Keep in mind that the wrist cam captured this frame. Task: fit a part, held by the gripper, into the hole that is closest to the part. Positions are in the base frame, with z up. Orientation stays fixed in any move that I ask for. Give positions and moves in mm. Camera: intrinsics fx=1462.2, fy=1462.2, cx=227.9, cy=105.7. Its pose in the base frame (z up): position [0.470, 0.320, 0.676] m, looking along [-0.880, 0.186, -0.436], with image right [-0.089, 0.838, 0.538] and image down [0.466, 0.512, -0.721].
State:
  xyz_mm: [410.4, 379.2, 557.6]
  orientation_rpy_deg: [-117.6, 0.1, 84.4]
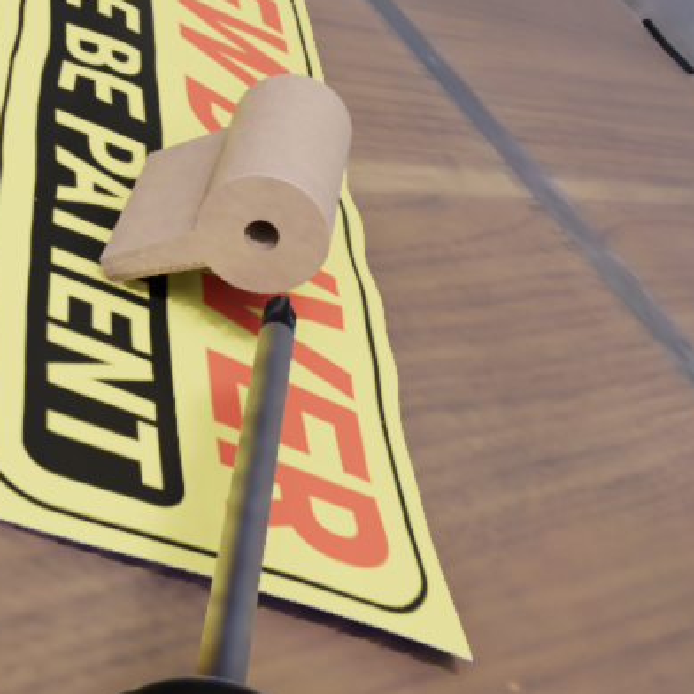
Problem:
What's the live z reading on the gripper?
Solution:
557.6
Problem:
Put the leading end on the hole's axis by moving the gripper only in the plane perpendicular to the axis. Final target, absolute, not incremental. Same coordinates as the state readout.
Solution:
[409.9, 373.7, 553.6]
